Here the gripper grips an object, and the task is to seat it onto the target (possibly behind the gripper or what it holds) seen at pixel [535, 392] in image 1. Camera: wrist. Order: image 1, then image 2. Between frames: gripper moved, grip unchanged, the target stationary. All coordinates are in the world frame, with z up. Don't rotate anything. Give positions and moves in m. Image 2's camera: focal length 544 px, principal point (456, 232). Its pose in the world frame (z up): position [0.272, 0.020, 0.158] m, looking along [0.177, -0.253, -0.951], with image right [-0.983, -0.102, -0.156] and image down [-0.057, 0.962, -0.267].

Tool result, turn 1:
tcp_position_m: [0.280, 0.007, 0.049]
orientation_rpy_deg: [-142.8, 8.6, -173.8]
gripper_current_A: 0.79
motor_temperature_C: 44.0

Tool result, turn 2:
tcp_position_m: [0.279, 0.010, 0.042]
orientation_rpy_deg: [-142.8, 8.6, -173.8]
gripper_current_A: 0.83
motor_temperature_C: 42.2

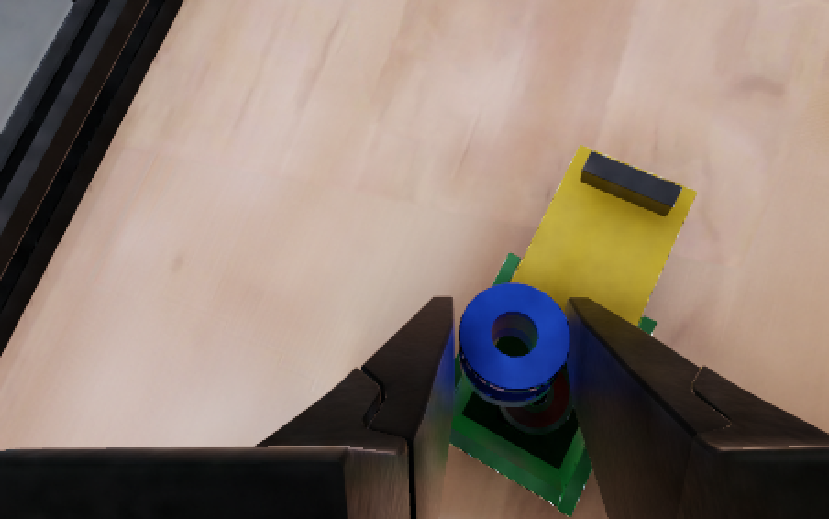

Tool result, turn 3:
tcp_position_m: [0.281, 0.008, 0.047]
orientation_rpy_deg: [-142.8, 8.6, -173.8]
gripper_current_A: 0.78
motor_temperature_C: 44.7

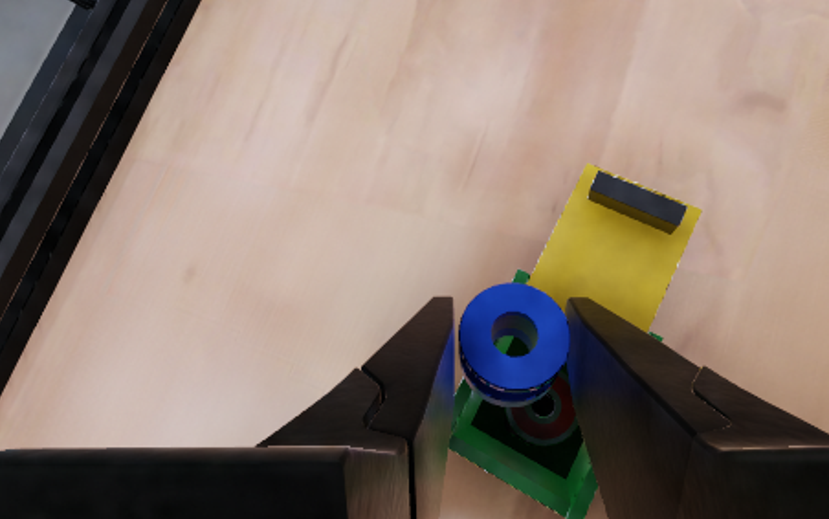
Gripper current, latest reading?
0.78 A
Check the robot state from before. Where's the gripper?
[0.281, 0.008, 0.047]
